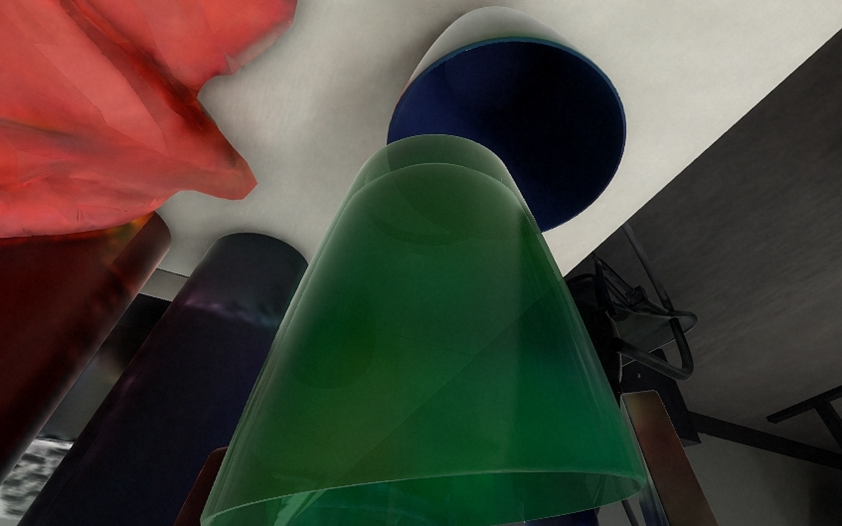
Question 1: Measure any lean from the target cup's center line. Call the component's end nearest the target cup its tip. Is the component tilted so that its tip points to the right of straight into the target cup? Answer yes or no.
no

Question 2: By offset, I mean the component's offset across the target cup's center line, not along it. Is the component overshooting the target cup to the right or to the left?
left

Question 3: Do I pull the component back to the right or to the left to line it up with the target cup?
right

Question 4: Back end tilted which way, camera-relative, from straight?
Away from the camera.

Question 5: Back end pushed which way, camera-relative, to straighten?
Toward the camera.

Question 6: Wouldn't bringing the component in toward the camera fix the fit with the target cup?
Yes
